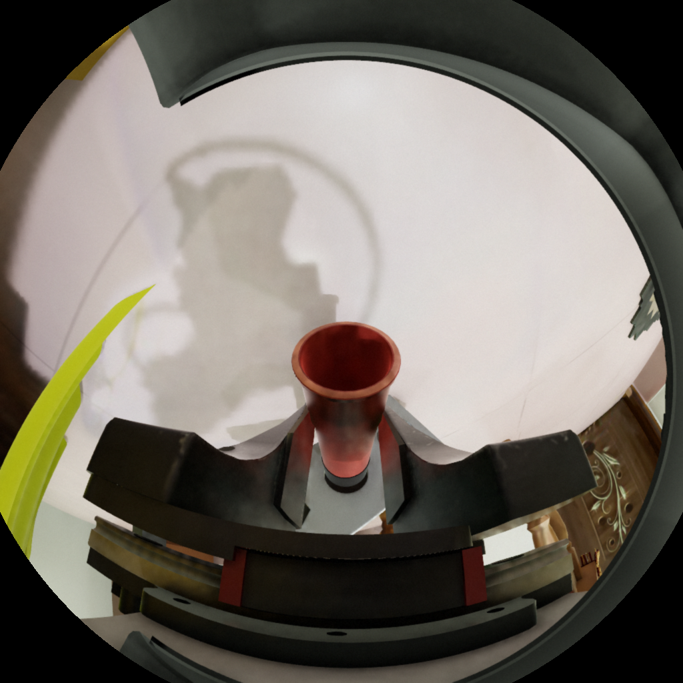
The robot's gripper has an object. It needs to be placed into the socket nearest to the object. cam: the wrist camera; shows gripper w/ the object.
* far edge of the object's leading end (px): (346, 448)
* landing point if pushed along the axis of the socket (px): (345, 470)
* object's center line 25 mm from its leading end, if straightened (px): (346, 455)
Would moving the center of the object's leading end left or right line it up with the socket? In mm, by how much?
1 mm right
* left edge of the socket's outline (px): (323, 471)
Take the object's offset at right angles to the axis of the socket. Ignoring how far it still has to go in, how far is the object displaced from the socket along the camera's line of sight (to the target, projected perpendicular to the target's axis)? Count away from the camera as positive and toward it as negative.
+2 mm
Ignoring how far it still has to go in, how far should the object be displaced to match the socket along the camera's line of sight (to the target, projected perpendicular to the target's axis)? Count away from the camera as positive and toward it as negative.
-2 mm
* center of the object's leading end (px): (345, 467)
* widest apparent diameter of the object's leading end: 43 px
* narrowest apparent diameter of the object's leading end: 38 px
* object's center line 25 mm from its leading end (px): (345, 455)
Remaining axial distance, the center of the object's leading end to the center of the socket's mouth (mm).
Unclear at this size: probably 0 to 21 mm. A closer look would help.
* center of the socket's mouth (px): (346, 472)
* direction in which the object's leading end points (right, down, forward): [0.01, 0.75, 0.66]
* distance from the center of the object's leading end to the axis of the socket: 2 mm
